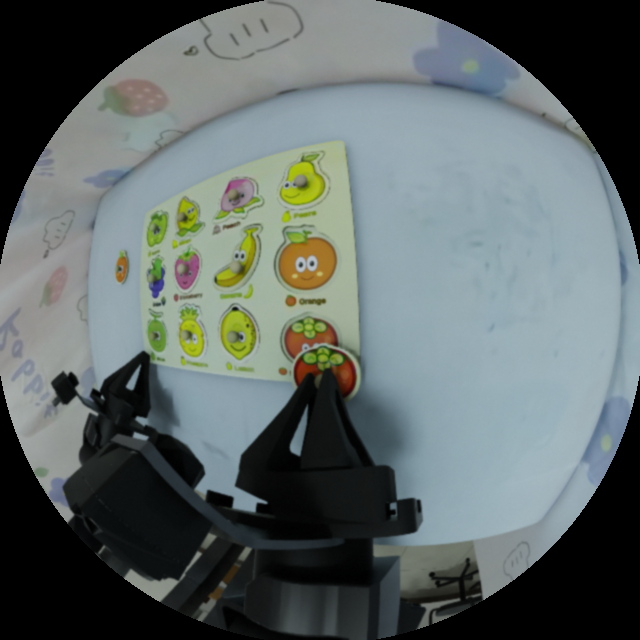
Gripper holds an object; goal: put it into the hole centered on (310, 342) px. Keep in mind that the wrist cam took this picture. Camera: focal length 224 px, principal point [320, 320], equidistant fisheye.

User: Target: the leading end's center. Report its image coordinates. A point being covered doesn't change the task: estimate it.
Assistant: [325, 375]
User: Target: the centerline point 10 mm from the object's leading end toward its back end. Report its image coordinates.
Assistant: [320, 377]
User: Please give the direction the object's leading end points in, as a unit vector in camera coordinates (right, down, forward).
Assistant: [0.33, 0.03, 0.94]
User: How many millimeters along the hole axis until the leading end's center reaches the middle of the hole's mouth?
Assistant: 21.3 mm
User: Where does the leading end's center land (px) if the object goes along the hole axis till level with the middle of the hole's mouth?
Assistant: [331, 366]
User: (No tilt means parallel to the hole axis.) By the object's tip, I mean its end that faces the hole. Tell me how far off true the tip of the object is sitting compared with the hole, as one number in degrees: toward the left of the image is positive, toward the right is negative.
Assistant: -4°
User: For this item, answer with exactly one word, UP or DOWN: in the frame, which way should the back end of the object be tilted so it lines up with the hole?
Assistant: DOWN
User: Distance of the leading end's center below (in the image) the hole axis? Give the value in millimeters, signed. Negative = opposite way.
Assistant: 20.3
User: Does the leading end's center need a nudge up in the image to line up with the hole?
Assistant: yes
